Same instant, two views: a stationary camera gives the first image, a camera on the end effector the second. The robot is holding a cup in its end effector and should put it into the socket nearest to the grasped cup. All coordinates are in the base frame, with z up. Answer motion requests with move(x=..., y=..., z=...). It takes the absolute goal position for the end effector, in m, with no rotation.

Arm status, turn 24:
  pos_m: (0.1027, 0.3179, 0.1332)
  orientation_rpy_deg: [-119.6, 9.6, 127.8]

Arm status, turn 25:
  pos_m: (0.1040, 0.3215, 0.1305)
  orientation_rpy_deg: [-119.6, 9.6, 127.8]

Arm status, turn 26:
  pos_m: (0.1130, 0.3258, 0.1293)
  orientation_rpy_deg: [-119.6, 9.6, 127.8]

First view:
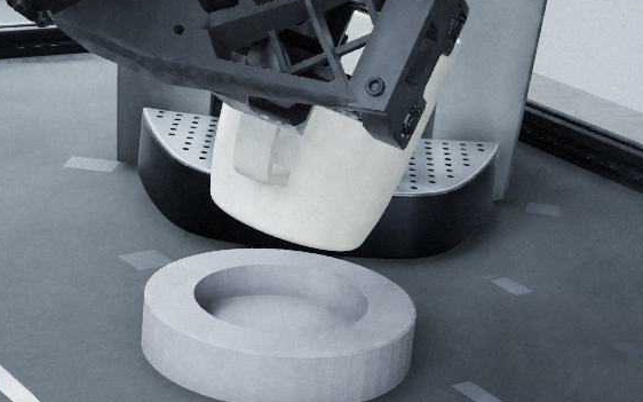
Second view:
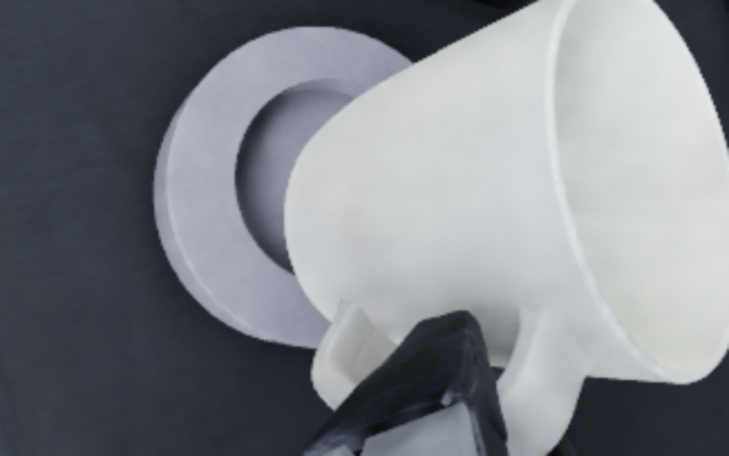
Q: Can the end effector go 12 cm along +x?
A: move(x=0.2330, y=0.3258, z=0.1293)
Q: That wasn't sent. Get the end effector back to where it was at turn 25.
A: move(x=0.1040, y=0.3215, z=0.1305)
